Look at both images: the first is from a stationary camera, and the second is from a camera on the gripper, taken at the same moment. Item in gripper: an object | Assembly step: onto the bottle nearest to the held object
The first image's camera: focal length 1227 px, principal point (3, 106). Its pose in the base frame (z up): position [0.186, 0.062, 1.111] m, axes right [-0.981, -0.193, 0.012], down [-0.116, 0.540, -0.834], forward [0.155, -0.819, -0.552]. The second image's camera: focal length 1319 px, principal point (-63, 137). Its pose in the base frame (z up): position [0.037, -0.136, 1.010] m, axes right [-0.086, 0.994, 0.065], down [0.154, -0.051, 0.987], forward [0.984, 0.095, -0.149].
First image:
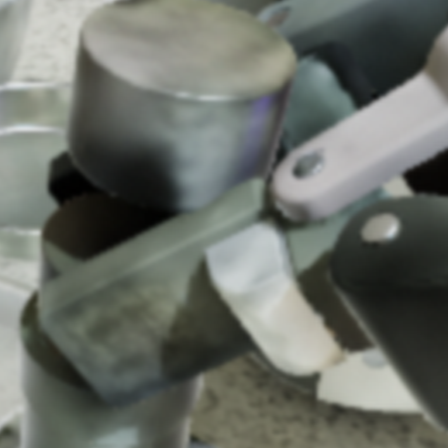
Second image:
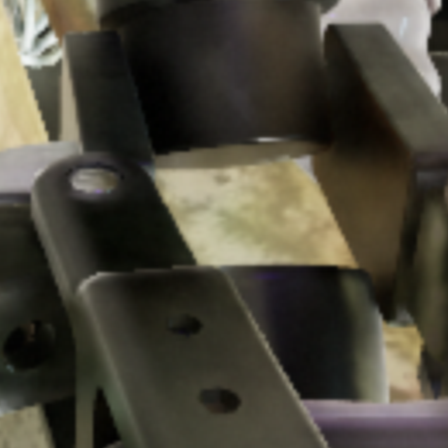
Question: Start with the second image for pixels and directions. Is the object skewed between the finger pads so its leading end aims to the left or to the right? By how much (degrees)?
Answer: Hard to tell from this view: somewhere between 15.0° left and 25.0° right. A closer look or another angle would help.
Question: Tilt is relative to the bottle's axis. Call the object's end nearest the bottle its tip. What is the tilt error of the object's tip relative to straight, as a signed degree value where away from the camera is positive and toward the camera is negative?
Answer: +5.2°
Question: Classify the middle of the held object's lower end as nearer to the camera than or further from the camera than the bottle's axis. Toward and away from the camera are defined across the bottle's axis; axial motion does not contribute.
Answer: Nearer
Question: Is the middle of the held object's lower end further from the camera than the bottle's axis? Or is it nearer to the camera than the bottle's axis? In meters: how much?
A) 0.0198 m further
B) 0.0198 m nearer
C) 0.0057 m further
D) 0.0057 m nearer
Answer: D
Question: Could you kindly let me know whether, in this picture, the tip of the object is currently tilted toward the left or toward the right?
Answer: The tip is tilted toward the right.
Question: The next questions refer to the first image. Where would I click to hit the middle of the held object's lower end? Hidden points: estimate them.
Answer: (165, 155)
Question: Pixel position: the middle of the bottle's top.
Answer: (120, 239)
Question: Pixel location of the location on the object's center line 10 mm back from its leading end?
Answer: (177, 97)
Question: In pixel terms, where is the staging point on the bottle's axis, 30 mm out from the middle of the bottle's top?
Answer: (134, 72)
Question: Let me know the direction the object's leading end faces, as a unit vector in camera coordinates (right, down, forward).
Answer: [-0.10, 0.85, 0.51]
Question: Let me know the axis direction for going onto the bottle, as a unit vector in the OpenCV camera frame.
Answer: [-0.01, 0.83, 0.55]
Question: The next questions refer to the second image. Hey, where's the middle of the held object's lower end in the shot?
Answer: (243, 279)
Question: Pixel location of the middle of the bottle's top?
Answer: (231, 157)
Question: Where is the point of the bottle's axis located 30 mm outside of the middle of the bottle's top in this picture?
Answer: (255, 404)
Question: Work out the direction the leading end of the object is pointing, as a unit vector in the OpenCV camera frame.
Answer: [-0.01, -0.97, 0.23]
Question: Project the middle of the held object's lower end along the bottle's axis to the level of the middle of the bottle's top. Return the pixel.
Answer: (230, 151)
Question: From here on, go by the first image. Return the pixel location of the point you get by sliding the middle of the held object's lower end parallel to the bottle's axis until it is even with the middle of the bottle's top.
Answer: (157, 236)
